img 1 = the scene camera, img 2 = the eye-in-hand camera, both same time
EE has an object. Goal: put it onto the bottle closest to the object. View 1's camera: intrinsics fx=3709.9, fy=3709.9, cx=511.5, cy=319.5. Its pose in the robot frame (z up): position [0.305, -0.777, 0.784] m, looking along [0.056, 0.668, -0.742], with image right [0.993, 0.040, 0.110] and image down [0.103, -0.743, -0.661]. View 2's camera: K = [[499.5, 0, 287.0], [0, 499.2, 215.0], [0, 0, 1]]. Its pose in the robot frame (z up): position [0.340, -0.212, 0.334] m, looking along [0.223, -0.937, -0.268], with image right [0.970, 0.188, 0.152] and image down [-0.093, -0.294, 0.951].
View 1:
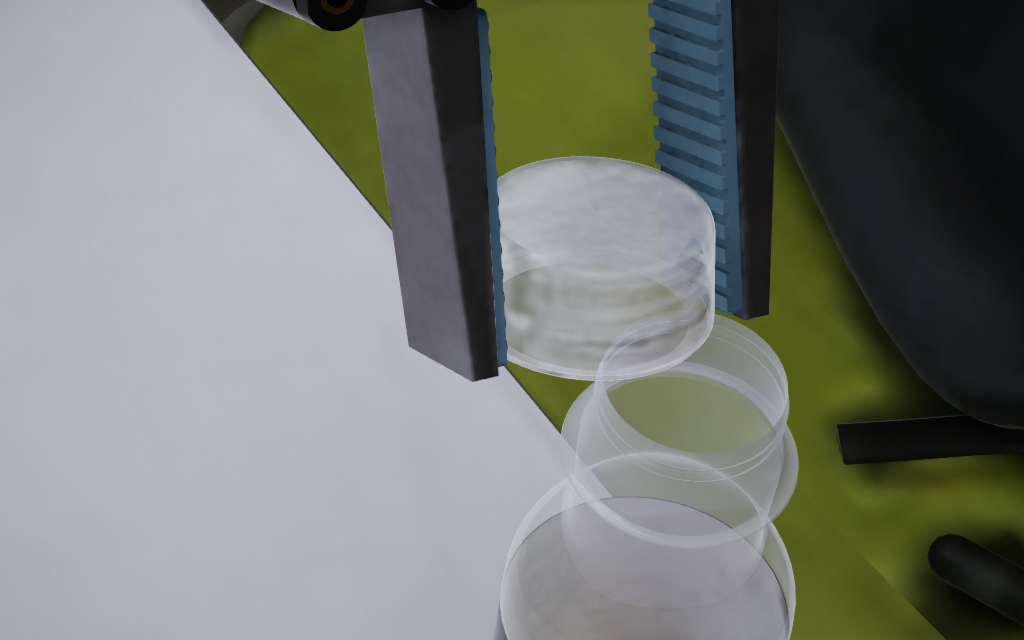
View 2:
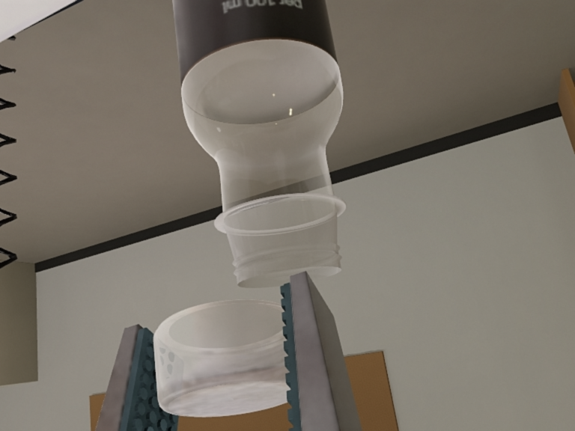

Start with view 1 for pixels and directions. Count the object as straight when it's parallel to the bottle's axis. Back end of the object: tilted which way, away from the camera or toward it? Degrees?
Away from the camera, 15.6°
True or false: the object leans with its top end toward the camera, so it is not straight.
False
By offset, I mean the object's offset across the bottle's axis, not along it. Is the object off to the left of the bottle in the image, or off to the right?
It's off to the left.
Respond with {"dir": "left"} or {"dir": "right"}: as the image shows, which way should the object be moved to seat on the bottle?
{"dir": "right"}
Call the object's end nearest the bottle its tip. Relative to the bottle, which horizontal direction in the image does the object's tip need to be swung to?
Left
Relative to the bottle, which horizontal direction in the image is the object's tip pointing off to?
Right
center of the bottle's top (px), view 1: (693, 391)
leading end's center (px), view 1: (587, 315)
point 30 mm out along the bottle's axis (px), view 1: (719, 274)
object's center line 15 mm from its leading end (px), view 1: (593, 238)
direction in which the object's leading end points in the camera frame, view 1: [-0.06, 0.85, 0.53]
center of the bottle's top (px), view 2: (288, 268)
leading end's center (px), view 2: (229, 328)
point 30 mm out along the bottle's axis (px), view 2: (304, 368)
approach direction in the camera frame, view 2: [-0.15, -0.95, 0.27]
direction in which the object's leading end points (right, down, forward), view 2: [-0.14, -0.83, 0.53]
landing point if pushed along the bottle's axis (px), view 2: (222, 275)
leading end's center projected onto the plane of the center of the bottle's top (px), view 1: (576, 375)
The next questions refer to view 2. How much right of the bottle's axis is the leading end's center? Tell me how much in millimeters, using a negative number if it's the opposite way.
-20
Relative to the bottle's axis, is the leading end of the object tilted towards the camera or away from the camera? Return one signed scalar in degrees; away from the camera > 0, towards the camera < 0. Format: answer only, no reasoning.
16.6
